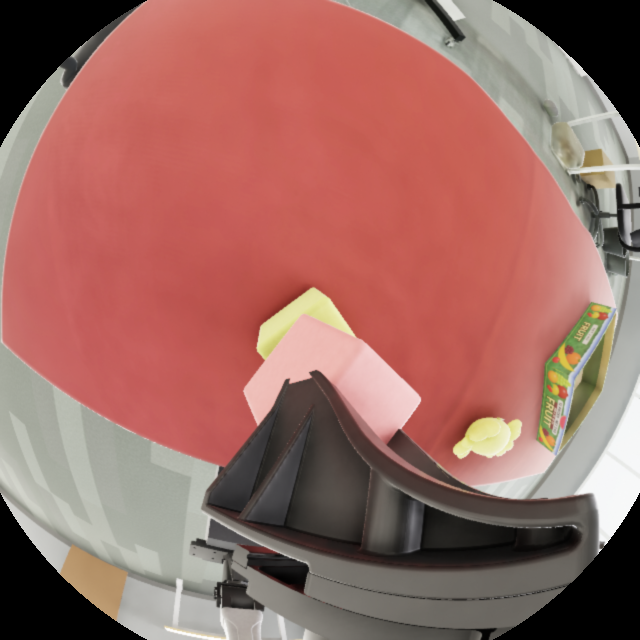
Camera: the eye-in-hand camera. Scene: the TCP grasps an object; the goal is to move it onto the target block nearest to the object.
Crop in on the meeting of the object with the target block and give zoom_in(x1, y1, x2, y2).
zoom_in(200, 250, 420, 470)
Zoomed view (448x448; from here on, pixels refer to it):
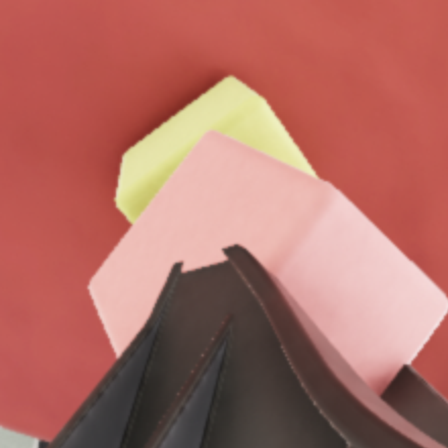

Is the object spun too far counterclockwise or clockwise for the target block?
Counterclockwise

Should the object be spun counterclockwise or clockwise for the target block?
Clockwise

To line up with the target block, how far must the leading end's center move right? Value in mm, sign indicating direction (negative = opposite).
11

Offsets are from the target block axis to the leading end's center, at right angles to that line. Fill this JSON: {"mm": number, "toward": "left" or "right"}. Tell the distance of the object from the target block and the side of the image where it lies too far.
{"mm": 11, "toward": "left"}

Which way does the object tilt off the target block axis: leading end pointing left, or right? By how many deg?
16° left

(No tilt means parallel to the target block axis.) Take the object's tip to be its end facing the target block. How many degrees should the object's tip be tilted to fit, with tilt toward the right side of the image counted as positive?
16°

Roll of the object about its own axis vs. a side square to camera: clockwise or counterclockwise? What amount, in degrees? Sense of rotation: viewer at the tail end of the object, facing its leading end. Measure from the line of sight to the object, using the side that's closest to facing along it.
9° counterclockwise

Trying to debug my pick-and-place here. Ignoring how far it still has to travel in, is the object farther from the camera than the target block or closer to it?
Farther
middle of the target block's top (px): [239, 218]
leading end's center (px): [217, 256]
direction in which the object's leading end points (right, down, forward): [-0.45, -0.21, 0.87]
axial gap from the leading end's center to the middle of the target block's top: 12 mm
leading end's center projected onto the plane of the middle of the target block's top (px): [212, 240]
